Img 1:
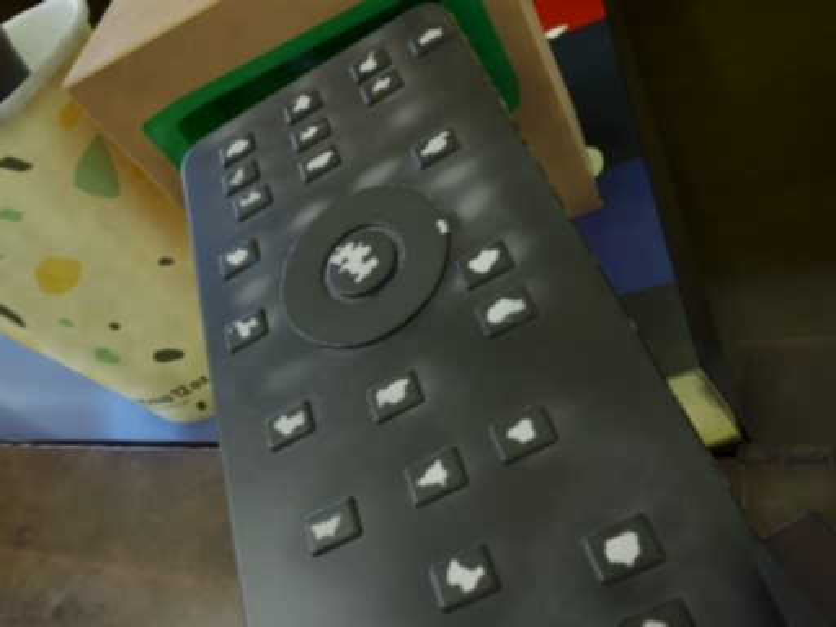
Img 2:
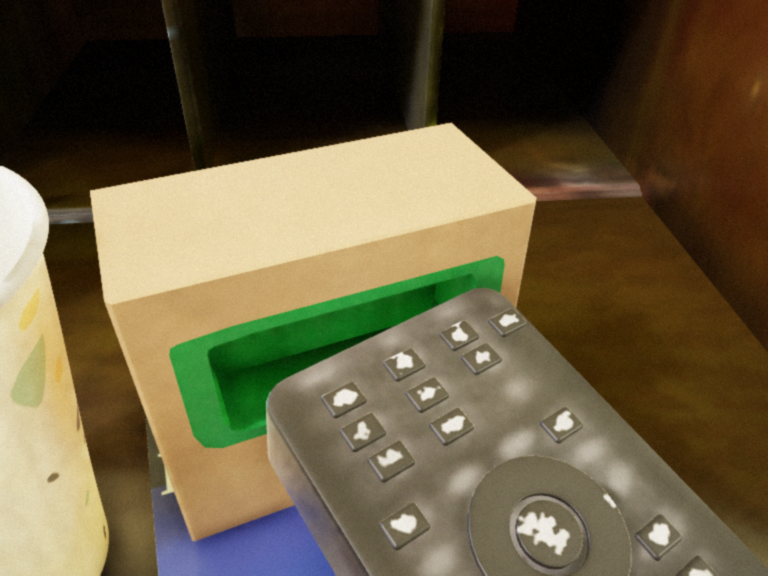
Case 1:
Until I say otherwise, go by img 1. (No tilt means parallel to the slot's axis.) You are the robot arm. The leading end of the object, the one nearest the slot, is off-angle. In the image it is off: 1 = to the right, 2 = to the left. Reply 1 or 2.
2

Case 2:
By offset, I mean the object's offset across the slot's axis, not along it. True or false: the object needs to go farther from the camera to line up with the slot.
True

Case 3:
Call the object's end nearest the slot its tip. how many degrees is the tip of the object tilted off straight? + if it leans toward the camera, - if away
+2°

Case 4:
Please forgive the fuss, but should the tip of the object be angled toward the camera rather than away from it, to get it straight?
No
